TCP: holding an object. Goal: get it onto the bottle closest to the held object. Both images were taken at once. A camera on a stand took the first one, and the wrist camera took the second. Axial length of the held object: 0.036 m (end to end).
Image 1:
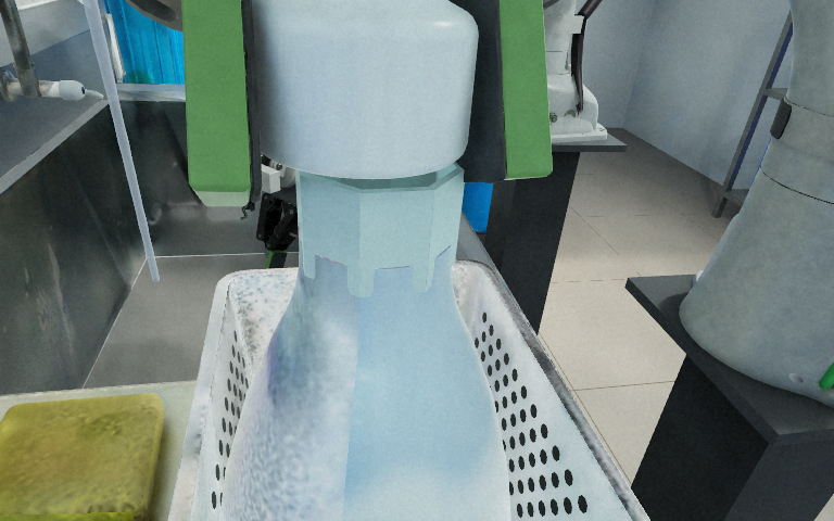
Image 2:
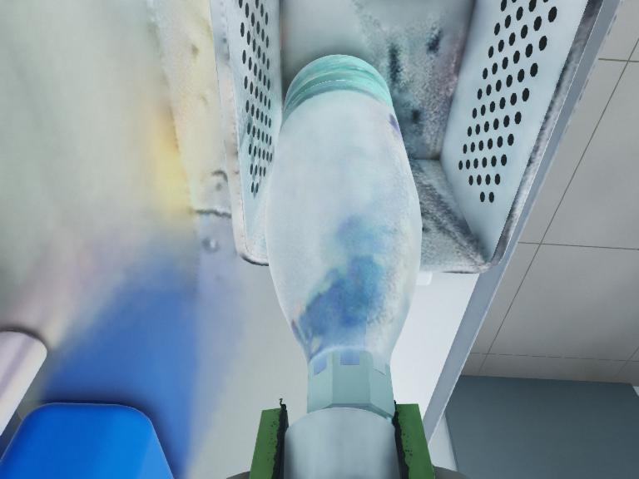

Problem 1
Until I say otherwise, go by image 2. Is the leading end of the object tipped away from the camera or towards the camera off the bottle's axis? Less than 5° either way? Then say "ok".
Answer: ok
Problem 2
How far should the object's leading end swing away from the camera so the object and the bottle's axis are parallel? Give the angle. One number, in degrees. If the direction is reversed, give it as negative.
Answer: 0
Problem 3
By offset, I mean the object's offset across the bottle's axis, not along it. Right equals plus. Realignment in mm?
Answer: 3.2 mm
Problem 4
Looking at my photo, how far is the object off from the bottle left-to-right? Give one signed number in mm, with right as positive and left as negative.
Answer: -3.2 mm
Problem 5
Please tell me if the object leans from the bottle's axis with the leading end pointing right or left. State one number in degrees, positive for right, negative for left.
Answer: 0
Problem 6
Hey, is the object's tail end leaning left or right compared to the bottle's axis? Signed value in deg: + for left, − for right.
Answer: 0
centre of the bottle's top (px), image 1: (379, 158)
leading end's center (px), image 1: (360, 143)
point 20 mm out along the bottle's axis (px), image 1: (382, 31)
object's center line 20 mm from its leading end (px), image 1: (363, 10)
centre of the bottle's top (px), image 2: (350, 427)
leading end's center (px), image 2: (340, 435)
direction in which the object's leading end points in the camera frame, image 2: [0.01, -0.63, 0.77]
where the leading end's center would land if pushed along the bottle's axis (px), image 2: (340, 426)
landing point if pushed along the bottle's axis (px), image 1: (360, 159)
